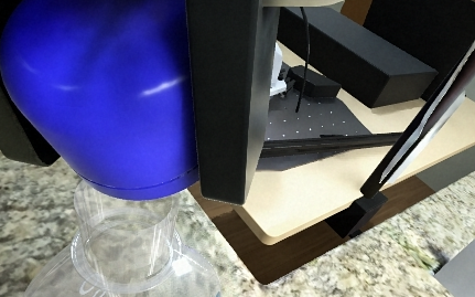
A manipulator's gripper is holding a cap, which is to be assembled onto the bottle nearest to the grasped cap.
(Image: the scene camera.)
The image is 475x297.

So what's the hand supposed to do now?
Tilt the cap's upper end 20.1° to the right and 16.1° further from the camera, pivoting on its leading end. Move the cap 4 mm to the left and 5 mm further from the camera. Then push it straight on.
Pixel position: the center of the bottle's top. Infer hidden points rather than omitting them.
(129, 197)
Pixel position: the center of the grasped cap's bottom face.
(149, 129)
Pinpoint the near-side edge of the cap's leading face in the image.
(158, 199)
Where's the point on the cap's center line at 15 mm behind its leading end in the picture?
(116, 57)
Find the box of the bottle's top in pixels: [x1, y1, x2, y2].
[72, 165, 178, 236]
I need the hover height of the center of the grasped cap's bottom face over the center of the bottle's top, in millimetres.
24
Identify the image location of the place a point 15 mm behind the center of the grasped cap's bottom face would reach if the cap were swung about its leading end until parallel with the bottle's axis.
(153, 43)
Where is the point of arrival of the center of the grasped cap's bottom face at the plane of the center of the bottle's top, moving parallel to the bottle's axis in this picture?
(145, 213)
